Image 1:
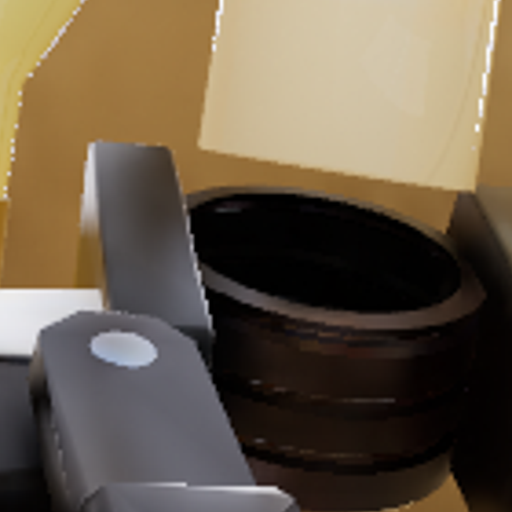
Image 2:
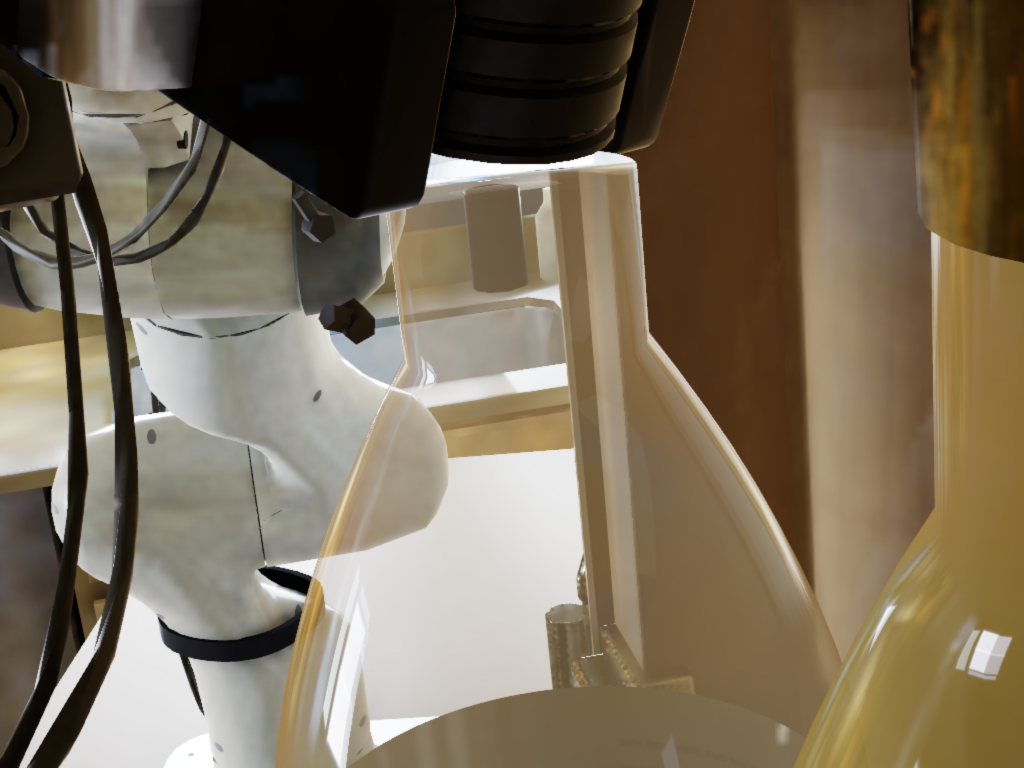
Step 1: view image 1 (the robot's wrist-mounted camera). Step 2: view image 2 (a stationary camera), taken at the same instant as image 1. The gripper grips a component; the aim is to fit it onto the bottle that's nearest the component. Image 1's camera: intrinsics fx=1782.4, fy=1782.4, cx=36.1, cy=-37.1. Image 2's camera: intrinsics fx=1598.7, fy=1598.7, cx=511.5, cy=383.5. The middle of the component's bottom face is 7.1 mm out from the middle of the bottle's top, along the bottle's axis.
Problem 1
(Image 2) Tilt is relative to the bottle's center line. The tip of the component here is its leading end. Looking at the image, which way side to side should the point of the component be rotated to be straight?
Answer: Right

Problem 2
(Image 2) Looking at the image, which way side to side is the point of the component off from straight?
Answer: Left

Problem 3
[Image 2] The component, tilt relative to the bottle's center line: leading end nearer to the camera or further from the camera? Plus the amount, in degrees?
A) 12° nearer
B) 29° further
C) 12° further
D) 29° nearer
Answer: C

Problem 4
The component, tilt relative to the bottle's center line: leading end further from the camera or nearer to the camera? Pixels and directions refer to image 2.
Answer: further

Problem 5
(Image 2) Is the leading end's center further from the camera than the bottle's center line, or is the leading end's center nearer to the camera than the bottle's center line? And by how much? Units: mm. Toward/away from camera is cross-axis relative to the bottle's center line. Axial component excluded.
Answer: 2.0 mm further

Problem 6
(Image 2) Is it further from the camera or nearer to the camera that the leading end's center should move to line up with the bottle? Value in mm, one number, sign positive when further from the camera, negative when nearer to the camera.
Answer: -2.0

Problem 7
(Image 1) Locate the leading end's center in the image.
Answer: (319, 248)

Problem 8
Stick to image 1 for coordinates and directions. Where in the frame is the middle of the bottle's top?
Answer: (334, 168)

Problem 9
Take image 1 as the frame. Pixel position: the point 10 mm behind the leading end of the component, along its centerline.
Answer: (301, 350)

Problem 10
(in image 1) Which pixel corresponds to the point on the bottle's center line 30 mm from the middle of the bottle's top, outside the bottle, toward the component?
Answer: (286, 500)

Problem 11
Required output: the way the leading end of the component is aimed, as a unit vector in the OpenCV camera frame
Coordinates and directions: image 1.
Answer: [0.12, -0.96, -0.26]

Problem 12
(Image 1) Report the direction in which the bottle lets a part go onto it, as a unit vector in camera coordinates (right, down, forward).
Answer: [0.15, -0.99, 0.07]

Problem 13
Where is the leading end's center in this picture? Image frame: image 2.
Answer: (466, 104)

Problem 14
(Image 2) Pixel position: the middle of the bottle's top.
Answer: (509, 175)

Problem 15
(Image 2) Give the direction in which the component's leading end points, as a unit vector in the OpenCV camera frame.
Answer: [-0.17, 0.86, 0.49]

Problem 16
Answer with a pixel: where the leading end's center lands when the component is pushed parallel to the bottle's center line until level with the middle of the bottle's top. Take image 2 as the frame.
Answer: (473, 175)

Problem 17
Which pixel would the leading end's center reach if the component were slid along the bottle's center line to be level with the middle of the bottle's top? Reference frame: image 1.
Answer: (330, 169)

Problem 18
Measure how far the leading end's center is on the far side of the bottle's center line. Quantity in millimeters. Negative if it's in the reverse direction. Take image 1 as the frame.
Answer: -4.1

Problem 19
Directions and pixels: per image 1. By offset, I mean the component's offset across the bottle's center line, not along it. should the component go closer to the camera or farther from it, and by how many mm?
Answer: farther from the camera, 4.1 mm
